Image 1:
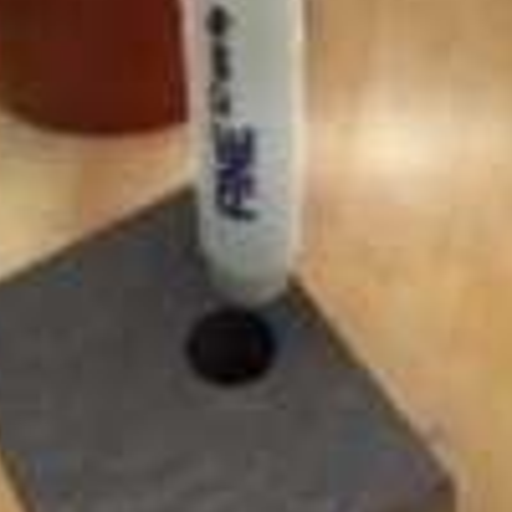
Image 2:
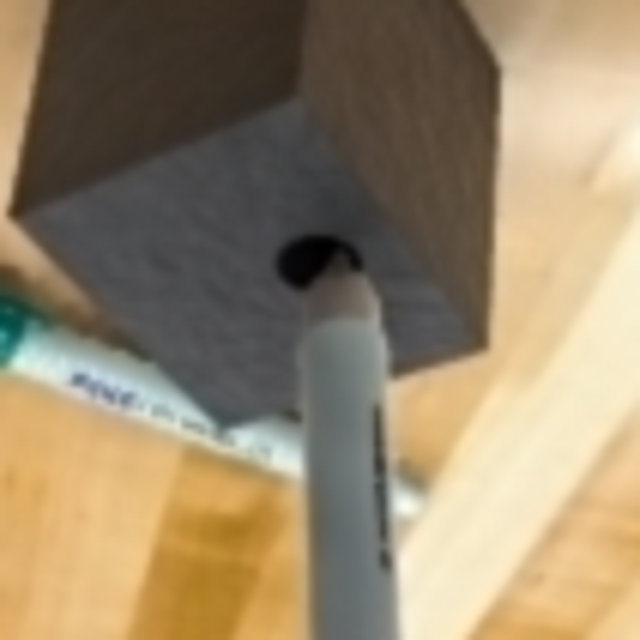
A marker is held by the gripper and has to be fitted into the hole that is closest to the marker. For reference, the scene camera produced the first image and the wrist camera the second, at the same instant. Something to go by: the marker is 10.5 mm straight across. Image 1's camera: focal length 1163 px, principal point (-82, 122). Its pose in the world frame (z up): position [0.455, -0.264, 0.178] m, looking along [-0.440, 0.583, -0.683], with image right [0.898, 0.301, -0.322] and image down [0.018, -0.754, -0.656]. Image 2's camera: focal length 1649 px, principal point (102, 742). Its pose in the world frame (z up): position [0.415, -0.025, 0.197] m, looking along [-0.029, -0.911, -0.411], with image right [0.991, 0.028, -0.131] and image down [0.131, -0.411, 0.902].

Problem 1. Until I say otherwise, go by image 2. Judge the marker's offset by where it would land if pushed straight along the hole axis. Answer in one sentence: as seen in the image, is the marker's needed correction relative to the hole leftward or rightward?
Its needed correction is leftward.
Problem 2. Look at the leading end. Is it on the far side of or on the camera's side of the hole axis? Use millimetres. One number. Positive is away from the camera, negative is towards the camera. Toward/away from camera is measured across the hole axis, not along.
-4.5
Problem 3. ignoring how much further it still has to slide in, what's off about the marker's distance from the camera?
it's too close
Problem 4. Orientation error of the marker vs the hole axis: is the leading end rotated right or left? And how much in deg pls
left, 6°
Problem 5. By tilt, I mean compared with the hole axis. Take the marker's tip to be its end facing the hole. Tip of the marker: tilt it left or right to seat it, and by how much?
Right by 6°
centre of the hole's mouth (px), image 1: (231, 346)
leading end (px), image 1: (251, 308)
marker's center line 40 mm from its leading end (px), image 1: (244, 84)
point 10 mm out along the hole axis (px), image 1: (219, 301)
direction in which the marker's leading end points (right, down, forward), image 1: [0.22, 0.66, 0.72]
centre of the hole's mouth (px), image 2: (318, 265)
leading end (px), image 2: (338, 250)
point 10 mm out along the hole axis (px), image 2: (312, 327)
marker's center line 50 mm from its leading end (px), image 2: (353, 599)
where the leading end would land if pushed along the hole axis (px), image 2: (339, 241)
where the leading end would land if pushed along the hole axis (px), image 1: (252, 315)
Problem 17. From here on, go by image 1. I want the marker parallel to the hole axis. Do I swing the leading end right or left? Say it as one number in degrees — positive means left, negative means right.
-6
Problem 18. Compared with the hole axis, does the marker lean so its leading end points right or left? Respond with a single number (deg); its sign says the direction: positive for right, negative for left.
-6
